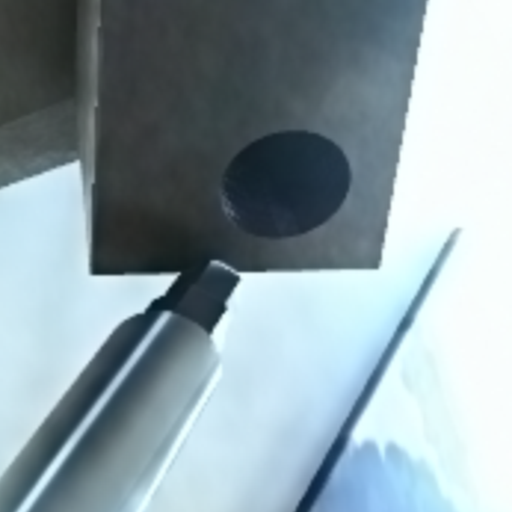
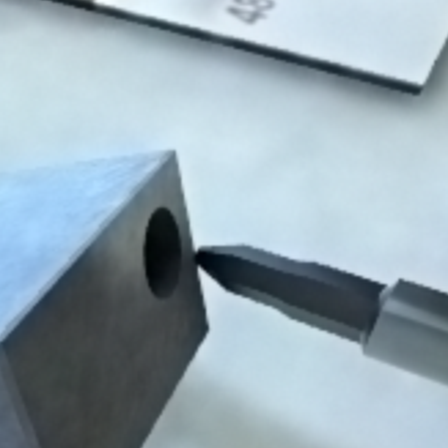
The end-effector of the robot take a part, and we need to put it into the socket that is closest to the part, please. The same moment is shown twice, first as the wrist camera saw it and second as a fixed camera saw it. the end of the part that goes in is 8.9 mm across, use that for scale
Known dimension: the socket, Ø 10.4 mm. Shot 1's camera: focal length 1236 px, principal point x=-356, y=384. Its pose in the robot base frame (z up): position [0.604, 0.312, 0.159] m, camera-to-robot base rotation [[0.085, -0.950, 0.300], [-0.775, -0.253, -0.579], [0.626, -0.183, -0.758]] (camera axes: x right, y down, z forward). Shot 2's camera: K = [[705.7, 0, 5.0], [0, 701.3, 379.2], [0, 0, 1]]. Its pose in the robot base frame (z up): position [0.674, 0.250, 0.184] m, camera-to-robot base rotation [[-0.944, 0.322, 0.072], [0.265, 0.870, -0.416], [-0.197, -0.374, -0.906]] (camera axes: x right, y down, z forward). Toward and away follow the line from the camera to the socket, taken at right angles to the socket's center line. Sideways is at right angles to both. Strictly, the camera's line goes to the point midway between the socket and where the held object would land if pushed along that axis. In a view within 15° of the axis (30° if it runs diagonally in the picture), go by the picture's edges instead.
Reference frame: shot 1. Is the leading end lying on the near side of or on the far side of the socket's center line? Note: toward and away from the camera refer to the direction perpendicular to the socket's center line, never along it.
Far side

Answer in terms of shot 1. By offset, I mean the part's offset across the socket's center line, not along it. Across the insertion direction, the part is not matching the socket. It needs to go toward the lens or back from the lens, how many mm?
Toward the lens, 6 mm.

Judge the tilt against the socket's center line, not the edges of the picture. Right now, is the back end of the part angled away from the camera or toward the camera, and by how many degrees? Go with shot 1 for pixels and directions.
Toward the camera, 15 degrees

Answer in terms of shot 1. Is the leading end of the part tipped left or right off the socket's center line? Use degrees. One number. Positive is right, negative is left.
15
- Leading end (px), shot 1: x=221, y=271
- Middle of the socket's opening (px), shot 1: x=284, y=186
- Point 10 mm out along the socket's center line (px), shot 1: x=304, y=239
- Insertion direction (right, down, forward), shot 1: [0.24, -0.56, 0.79]
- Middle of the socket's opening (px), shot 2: x=163, y=254
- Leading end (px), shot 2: x=197, y=254
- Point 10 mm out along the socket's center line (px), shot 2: x=254, y=249
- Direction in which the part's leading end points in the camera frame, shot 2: [-0.79, -0.40, 0.47]
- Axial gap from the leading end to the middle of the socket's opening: 0 mm
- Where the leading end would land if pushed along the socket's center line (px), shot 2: x=194, y=254
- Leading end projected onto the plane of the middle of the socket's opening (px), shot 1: x=221, y=269
